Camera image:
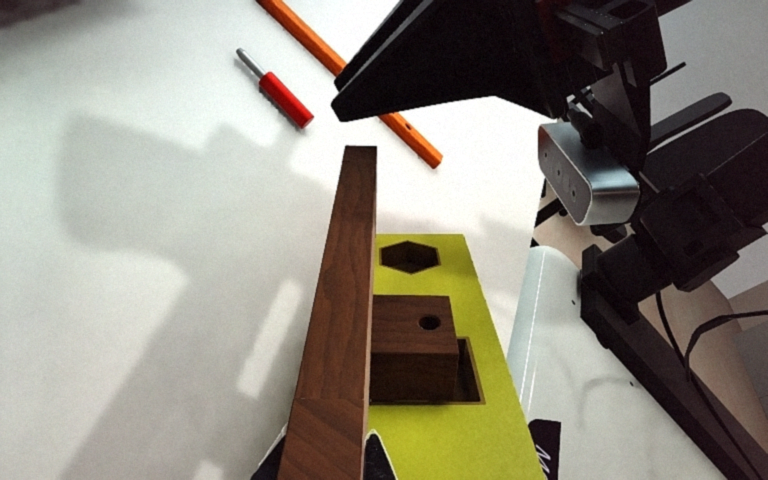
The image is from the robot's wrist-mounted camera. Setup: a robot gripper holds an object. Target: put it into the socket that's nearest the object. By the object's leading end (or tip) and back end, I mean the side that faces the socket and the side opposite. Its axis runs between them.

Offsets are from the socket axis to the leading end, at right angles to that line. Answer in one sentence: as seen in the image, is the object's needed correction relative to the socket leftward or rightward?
Its needed correction is rightward.
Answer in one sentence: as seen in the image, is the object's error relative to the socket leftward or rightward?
Its error is leftward.
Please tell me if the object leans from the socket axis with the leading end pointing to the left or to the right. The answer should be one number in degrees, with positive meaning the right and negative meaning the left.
-1
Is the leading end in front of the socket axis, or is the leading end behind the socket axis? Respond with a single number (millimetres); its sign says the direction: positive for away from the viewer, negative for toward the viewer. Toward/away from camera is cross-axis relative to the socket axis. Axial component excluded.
-3.7
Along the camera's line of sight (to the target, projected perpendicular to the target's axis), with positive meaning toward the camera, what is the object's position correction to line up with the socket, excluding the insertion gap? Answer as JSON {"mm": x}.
{"mm": -3.7}
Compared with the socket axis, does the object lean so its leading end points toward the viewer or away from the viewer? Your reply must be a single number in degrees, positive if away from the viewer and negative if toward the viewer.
3
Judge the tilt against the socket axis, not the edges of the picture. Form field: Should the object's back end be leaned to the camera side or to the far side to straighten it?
The back end should be leaned 3° to the far side.
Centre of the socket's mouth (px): (421, 367)
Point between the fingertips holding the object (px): (331, 458)
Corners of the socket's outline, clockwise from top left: (371, 338), (465, 338), (480, 401), (370, 402)
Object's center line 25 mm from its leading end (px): (403, 309)
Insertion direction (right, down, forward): [0.00, 0.88, 0.47]
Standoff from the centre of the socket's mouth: 3.0 mm
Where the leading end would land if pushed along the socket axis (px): (401, 374)
